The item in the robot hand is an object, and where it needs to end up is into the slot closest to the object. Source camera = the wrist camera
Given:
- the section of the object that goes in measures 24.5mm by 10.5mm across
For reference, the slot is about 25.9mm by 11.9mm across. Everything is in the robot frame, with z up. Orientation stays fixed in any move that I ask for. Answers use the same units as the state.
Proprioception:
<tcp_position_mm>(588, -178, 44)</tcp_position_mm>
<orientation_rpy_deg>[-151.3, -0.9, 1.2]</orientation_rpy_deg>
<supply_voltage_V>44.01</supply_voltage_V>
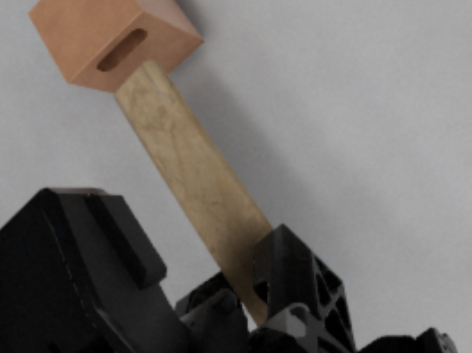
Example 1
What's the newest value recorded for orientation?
[-151.3, -0.9, 1.2]
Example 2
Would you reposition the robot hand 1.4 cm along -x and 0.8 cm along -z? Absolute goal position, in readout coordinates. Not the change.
(574, -178, 36)
